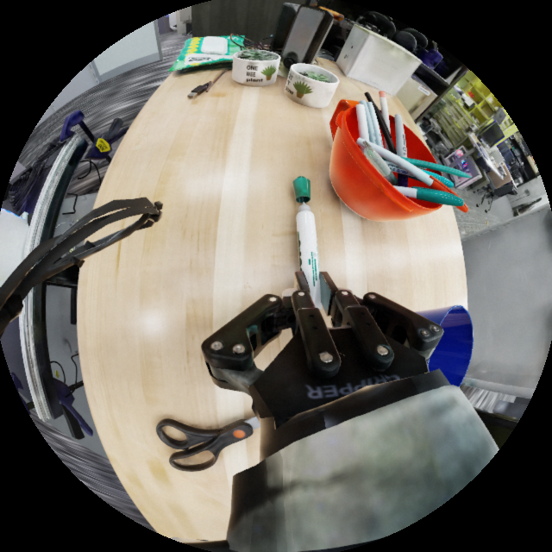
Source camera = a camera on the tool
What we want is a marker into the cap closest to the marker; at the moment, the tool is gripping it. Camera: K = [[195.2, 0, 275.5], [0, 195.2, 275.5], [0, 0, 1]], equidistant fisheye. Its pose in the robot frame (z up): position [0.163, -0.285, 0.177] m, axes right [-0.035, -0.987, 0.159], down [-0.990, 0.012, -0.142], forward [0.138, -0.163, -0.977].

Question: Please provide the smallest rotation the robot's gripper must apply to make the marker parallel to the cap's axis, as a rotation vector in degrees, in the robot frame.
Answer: [0, -5, 1]
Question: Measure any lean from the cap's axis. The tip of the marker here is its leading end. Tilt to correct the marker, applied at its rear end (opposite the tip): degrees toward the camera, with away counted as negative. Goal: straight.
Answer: -5°
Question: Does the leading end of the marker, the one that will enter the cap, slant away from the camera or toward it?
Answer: away
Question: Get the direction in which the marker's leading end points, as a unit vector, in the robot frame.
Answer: [1.00, -0.02, -0.08]
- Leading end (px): (303, 202)
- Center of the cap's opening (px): (303, 199)
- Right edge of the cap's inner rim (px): (309, 199)
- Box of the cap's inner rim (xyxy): [296, 196, 309, 202]
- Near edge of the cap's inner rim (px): (302, 196)
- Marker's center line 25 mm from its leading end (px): (305, 223)
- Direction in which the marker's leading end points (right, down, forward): [-0.02, -0.98, 0.22]
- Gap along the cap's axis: 4.2 mm
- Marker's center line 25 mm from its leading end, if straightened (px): (305, 224)
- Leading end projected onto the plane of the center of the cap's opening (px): (303, 198)
